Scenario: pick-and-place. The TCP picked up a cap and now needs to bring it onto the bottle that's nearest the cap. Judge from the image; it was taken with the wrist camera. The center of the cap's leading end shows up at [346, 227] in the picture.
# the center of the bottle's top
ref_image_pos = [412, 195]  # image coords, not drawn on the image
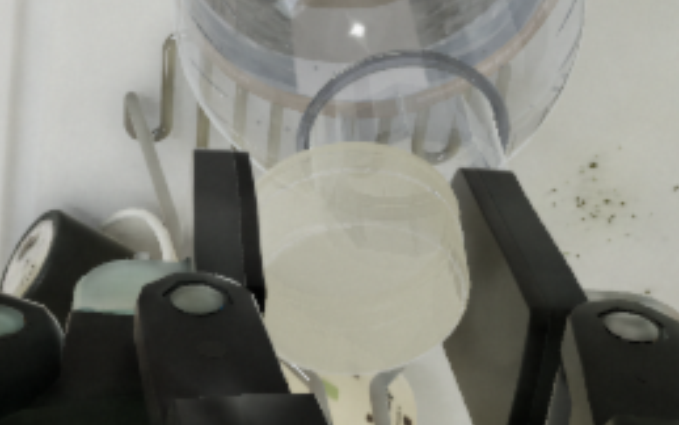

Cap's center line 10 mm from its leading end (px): [353, 284]
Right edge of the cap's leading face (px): [459, 210]
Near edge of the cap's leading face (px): [331, 142]
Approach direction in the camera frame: [0.01, -0.67, 0.74]
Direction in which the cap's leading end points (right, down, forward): [0.01, -0.67, 0.74]
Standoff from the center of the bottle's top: 6.9 mm
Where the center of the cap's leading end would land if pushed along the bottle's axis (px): [342, 191]
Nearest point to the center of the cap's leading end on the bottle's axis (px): [419, 232]
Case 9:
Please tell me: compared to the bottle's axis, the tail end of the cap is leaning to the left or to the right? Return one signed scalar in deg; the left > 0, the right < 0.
0.4
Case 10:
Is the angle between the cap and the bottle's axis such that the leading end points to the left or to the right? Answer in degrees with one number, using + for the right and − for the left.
0.4
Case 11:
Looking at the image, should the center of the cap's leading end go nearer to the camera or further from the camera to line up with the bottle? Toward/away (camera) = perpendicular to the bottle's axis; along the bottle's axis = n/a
Further
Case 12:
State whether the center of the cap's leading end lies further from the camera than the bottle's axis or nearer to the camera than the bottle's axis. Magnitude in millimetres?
2.6 mm nearer
